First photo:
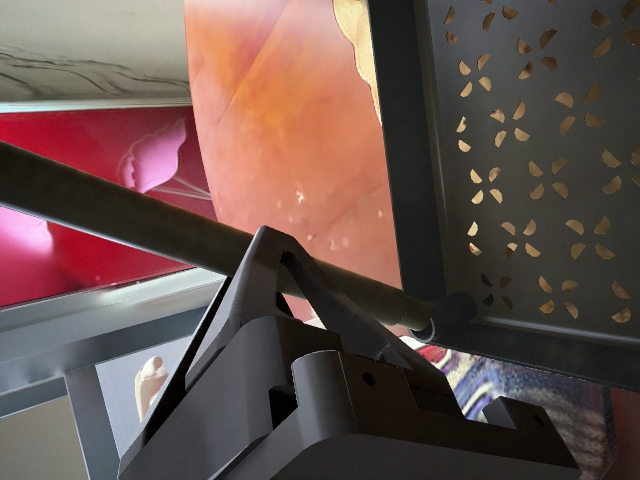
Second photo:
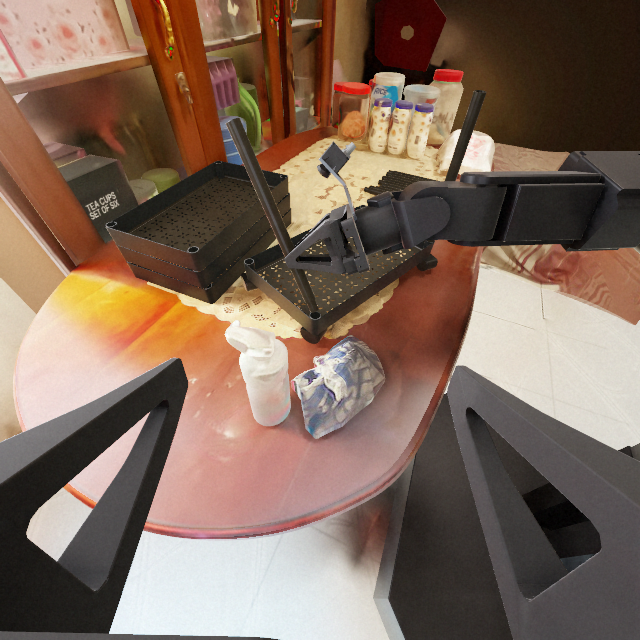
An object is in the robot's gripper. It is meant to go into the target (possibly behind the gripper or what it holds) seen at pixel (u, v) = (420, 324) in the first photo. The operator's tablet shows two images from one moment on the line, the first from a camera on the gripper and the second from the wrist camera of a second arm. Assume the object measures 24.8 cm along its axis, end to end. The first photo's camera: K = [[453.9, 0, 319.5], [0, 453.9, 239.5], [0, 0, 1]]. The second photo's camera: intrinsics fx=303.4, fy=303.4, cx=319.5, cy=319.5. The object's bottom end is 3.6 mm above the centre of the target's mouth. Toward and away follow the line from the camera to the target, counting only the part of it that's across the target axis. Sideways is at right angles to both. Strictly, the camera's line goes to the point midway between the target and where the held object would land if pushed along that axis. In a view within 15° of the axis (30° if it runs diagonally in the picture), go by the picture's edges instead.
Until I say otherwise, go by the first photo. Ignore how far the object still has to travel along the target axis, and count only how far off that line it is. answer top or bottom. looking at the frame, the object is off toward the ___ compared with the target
top

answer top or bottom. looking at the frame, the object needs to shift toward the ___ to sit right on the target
bottom

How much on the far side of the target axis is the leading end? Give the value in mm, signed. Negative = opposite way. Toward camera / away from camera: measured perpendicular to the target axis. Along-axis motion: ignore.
-6.1

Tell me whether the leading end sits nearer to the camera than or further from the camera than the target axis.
nearer
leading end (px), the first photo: [420, 316]
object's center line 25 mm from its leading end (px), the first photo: [380, 302]
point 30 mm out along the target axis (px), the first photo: [374, 344]
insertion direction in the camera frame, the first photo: [0.79, -0.17, 0.59]
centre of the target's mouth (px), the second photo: [315, 315]
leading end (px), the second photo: [314, 310]
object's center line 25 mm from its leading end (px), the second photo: [308, 295]
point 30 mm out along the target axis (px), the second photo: [315, 300]
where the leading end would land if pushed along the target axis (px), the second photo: [314, 311]
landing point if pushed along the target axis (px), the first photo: [425, 314]
